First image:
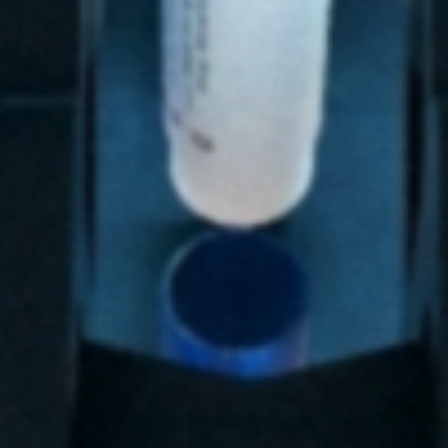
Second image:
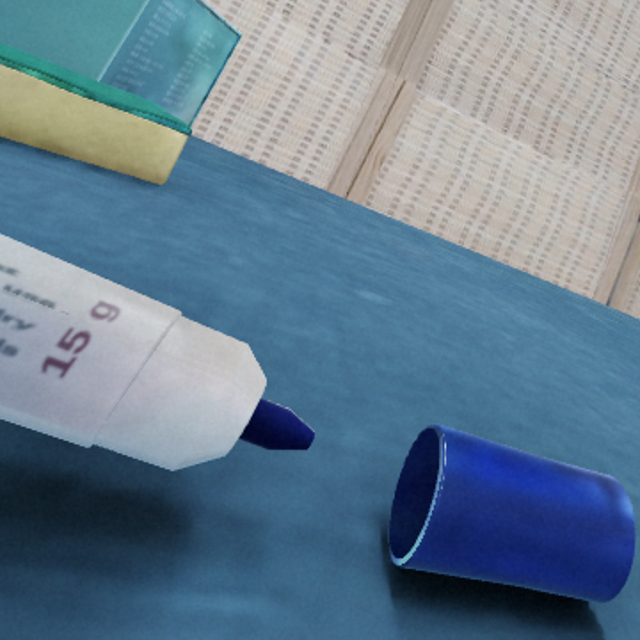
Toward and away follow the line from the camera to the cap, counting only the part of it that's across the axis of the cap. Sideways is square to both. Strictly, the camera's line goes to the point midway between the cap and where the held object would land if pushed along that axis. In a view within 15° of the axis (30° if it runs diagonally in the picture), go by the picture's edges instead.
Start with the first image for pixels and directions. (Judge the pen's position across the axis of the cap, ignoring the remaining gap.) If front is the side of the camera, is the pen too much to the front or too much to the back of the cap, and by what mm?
Too much to the front, 2 mm.
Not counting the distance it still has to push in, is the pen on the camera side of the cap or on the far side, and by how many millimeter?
On the camera side, 2 mm.
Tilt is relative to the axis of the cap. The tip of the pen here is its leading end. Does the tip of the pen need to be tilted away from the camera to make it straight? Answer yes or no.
no
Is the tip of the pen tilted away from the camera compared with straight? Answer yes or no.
yes
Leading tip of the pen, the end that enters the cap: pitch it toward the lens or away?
Toward the lens
